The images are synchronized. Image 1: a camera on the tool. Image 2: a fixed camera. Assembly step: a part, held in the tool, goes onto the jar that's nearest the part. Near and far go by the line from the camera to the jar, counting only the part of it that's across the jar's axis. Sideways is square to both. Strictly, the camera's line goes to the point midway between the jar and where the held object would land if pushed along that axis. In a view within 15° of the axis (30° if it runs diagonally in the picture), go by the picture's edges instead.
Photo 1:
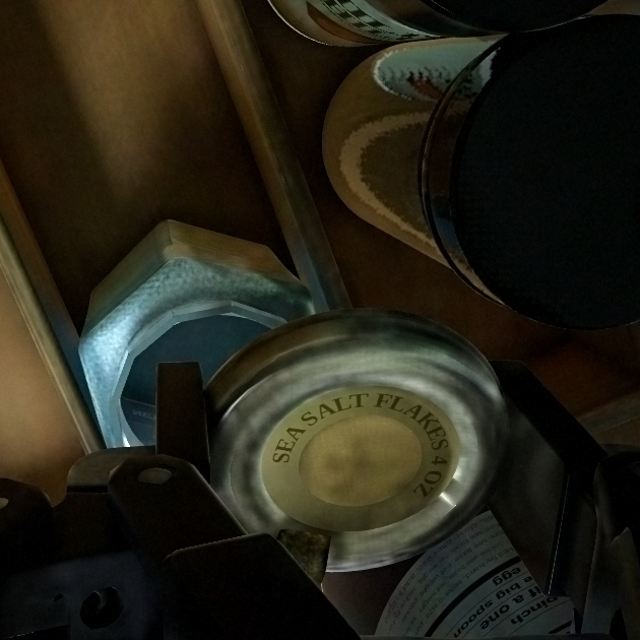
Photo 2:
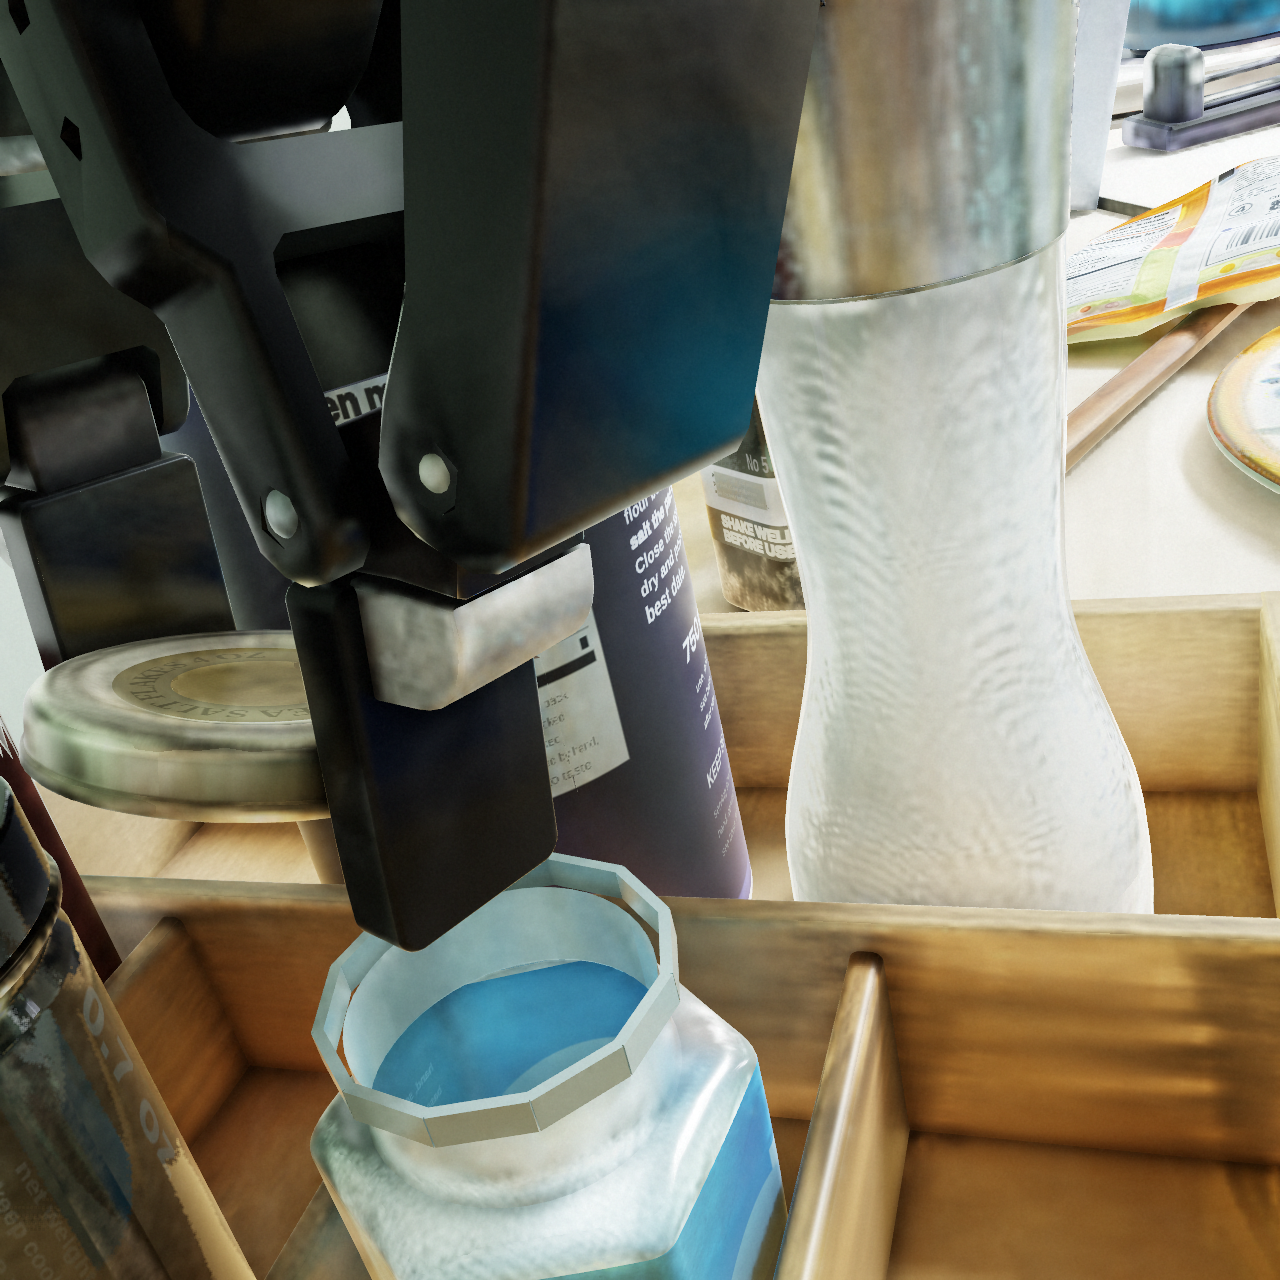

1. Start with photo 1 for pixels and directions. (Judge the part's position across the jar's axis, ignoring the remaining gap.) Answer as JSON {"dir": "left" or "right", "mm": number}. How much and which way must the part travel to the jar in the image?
{"dir": "left", "mm": 18}

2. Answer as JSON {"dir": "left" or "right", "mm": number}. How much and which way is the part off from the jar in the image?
{"dir": "right", "mm": 18}

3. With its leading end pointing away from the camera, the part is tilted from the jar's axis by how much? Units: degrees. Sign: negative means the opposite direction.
-18

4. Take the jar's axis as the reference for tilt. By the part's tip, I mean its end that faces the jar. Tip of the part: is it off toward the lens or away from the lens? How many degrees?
Toward the lens, 18°

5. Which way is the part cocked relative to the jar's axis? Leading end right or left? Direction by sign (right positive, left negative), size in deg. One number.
10

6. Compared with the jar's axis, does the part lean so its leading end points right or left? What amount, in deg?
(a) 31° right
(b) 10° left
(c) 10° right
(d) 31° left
c
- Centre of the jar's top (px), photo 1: (221, 414)
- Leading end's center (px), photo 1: (345, 436)
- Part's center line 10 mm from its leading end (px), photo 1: (356, 480)
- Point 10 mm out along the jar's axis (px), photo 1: (227, 432)
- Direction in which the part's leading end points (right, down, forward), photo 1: [-0.03, -0.57, 0.82]
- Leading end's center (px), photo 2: (274, 741)
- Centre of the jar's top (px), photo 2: (494, 969)
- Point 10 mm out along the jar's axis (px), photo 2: (471, 902)
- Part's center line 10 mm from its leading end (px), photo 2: (273, 652)
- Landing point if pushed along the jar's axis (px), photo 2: (361, 963)
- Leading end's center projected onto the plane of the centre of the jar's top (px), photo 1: (306, 378)
